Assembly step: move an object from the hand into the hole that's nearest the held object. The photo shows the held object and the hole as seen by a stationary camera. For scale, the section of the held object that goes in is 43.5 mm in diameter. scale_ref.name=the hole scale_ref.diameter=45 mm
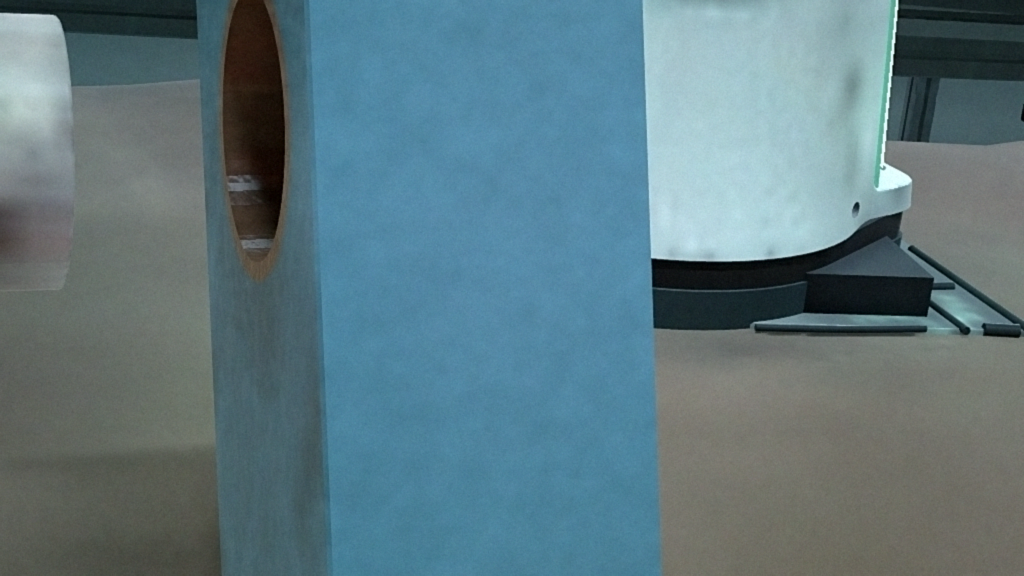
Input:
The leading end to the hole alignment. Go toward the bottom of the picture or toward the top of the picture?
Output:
up
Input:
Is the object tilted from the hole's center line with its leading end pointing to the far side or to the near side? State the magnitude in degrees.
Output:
near side, 0.2 degrees
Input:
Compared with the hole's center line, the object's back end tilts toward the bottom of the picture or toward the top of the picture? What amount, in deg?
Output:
up, 1.2 degrees
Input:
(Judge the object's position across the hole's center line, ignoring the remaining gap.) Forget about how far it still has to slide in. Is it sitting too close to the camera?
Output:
No
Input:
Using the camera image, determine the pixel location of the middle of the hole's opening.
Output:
(251, 126)
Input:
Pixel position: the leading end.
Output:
(58, 153)
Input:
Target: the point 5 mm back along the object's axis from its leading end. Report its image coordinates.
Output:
(25, 153)
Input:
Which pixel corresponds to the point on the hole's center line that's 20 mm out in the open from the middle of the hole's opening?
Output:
(128, 128)
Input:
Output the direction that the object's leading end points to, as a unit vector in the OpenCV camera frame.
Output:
[0.93, -0.03, 0.37]
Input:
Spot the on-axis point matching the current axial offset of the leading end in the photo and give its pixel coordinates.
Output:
(58, 128)
